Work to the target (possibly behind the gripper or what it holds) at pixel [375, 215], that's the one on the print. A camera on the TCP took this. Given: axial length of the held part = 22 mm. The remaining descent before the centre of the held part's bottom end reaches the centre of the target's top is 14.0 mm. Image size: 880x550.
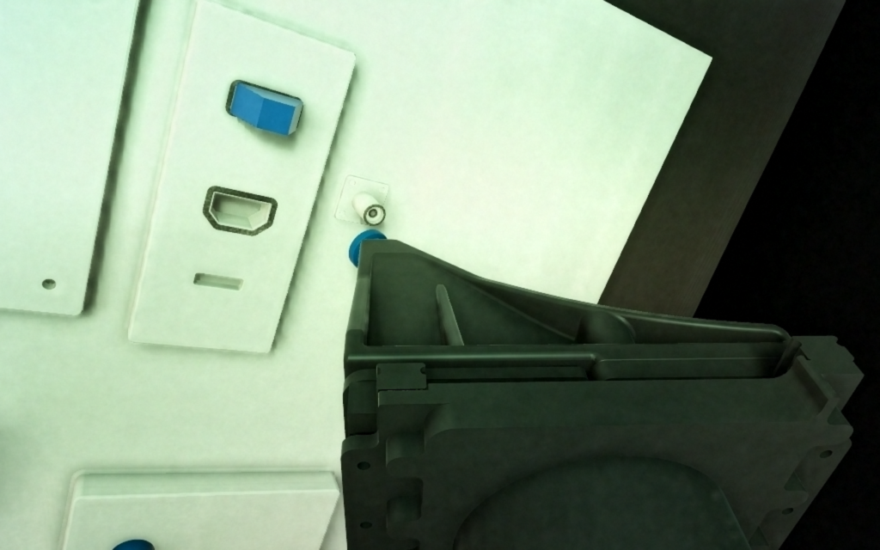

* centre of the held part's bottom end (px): (366, 247)
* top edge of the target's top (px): (374, 204)
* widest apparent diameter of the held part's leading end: 42 px
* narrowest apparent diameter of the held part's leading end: 31 px
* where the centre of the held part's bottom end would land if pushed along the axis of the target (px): (354, 232)
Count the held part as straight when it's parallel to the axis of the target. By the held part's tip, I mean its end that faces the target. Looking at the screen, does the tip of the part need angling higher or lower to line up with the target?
Lower
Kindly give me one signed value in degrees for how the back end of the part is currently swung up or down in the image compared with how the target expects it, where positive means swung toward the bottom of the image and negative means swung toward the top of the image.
+8°
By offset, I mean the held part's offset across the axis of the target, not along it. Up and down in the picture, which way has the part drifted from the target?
Down
